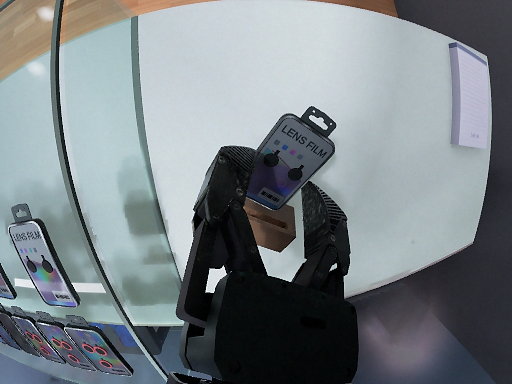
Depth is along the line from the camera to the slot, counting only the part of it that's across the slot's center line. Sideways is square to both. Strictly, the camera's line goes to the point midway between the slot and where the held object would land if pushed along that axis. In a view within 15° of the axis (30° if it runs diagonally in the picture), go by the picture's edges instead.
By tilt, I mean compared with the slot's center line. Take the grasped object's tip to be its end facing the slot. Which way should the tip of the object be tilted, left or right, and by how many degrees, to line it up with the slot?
Right, 5.1 degrees
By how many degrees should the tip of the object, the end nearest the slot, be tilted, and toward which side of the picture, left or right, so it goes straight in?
5.1° to the right
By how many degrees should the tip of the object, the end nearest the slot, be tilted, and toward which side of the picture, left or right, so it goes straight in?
5.1° to the right
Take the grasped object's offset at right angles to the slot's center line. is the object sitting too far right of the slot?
no
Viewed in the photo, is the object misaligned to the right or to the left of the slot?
Left
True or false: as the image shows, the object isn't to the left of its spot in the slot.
False
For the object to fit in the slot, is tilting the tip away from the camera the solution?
Yes
